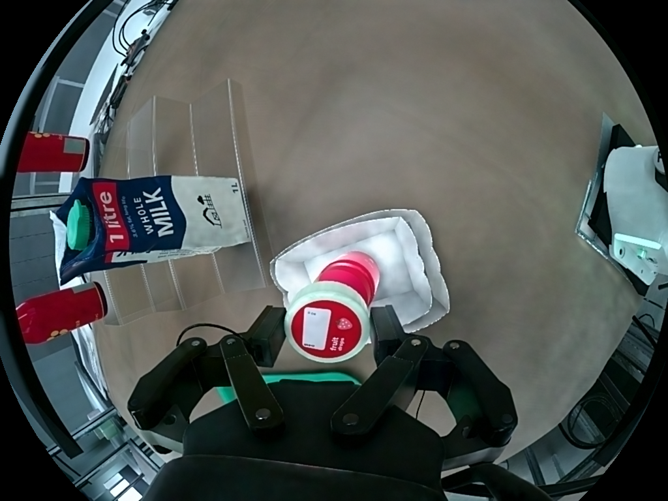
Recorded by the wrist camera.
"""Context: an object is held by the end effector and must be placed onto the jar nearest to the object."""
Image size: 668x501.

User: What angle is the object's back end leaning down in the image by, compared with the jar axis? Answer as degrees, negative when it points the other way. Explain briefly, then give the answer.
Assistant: Leading end at (328, 317)
10 mm back along its center line: (327, 325)
If it were straight, that would be at (324, 323)
The difference has a component of 1.4 px down in the image
At about 1.35 px/mm, that's 1.4 / 1.35 = 1.0 mm
Its back end leans asin(1.0 / 10) = 6° that way, so its leading end points up in the image
Final answer: +6

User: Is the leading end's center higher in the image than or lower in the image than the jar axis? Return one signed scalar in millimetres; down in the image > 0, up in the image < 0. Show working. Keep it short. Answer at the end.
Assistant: Leading end at (328, 317), jar at (337, 298)
Gap along the axis ≈ 26.2 mm
Pushed straight on, it lands at (337, 304)
Its miss has a component of 5.3 px down in the image
Scale that way ≈ 1.18 px/mm
Offset = 5.3 / 1.18 = 4.5 mm
Final answer: +4.5

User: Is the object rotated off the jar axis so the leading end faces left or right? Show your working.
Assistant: Leading end at (328, 317)
10 mm back along its center line: (327, 325)
If it were straight, that would be at (324, 323)
The difference has a component of 3.2 px right
At about 1.48 px/mm, that's 3.2 / 1.48 = 2.2 mm
Its back end leans asin(2.2 / 10) = 13° that way, so its leading end points left
Final answer: Left

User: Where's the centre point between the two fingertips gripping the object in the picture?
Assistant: (329, 314)

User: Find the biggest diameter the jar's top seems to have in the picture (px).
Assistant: 60

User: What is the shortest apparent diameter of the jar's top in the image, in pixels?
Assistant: 55

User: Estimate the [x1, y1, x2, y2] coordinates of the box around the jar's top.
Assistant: [309, 269, 368, 326]

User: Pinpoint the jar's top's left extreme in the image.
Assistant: (309, 296)

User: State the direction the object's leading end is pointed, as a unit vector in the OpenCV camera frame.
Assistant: [0.04, -0.25, 0.97]

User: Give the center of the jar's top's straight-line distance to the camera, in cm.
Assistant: 19.0 cm

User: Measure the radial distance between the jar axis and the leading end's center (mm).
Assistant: 4.5
